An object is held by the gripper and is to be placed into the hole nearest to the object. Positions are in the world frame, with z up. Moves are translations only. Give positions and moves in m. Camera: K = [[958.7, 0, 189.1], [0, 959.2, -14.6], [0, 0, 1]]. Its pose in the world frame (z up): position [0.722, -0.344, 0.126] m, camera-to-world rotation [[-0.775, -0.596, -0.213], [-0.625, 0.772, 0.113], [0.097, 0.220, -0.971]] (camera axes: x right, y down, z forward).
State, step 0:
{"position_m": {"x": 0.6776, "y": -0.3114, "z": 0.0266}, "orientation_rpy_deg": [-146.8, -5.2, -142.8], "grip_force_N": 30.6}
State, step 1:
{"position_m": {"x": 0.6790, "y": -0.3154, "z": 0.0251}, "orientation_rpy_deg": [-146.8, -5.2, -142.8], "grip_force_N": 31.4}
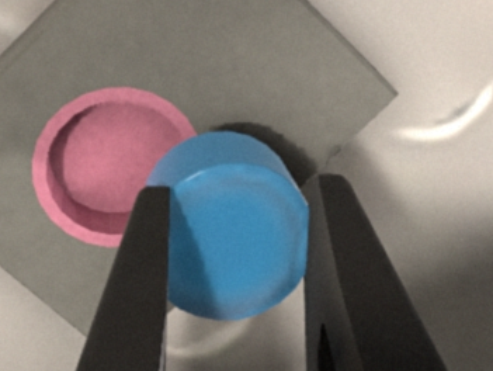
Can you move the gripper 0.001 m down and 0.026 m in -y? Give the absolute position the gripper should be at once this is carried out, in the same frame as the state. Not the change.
{"x": 0.6790, "y": -0.3414, "z": 0.0241}
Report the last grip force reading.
31.4 N
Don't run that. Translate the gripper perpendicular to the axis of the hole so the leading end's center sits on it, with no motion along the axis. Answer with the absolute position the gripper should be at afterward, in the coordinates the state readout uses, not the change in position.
{"x": 0.6873, "y": -0.3066, "z": 0.0251}
